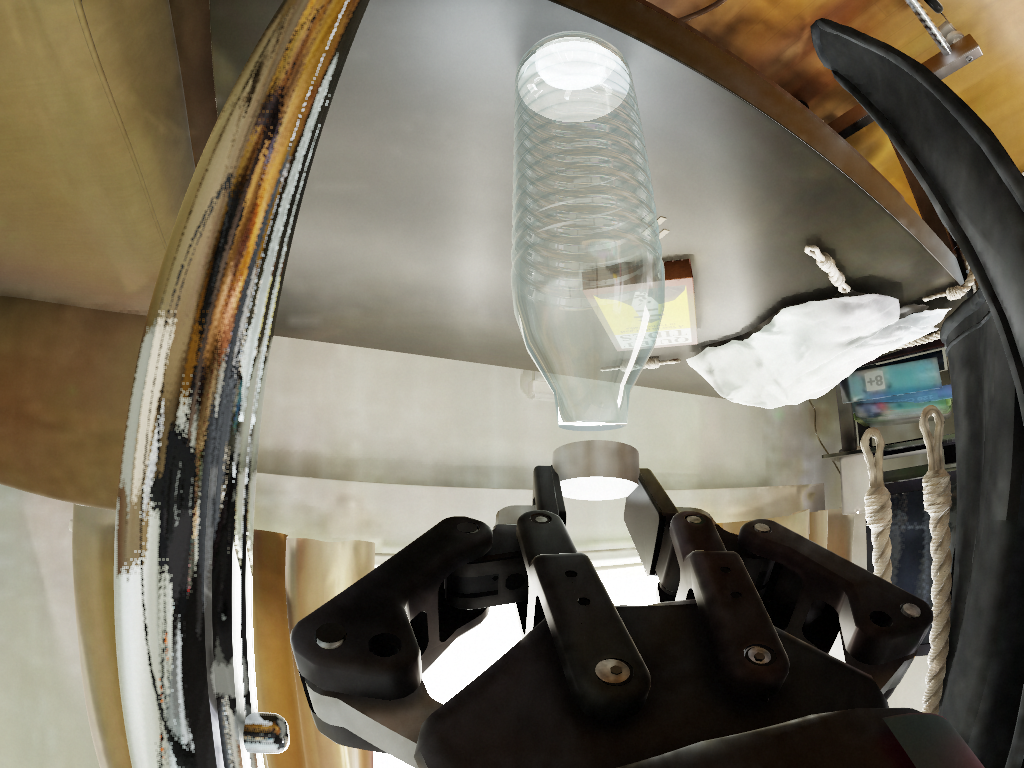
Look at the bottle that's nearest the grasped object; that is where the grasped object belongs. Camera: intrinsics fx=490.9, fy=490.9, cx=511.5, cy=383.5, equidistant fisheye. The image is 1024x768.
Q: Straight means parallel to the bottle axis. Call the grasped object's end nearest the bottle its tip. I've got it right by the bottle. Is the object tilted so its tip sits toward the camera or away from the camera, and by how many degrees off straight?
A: Tip away from the camera, 13°

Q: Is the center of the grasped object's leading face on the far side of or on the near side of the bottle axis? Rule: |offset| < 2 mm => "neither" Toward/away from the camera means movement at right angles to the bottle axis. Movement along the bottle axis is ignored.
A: Near side

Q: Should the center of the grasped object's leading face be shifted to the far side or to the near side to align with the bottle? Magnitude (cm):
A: Far side, 0.69 cm
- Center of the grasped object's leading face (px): (595, 455)
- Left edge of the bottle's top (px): (557, 426)
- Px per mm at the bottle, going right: 2.8
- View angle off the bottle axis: 80°
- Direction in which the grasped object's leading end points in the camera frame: [0.06, -0.89, 0.46]
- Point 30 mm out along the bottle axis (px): (593, 509)
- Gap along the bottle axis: 1.16 cm
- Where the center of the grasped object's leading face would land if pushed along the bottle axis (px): (595, 421)
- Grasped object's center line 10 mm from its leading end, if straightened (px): (596, 484)
